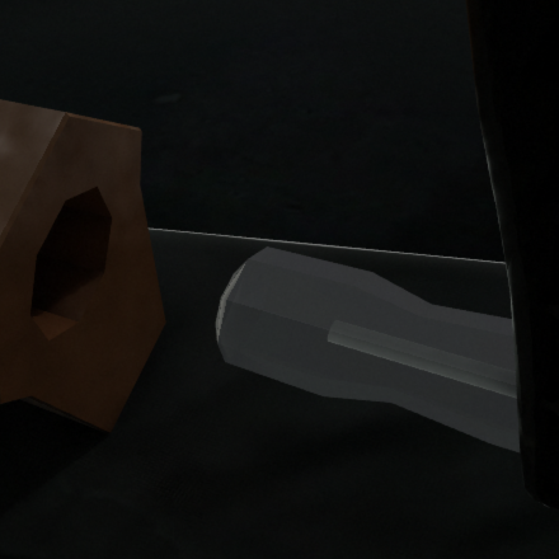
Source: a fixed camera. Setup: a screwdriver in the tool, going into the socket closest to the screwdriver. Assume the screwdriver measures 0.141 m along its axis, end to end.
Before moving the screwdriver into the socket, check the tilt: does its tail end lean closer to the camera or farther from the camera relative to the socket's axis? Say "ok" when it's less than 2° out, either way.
ok
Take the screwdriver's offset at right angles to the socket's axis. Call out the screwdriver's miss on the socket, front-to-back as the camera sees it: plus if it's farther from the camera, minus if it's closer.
+5.5 mm
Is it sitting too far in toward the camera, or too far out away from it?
Too far out away from it
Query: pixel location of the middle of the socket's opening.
(72, 264)
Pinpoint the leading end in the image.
(232, 301)
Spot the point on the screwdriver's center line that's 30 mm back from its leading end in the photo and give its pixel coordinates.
(461, 369)
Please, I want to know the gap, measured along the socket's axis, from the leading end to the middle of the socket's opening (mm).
22.7 mm
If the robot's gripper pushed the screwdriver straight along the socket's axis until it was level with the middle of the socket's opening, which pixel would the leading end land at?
(90, 260)
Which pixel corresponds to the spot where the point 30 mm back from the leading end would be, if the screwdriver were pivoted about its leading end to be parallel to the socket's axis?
(463, 366)
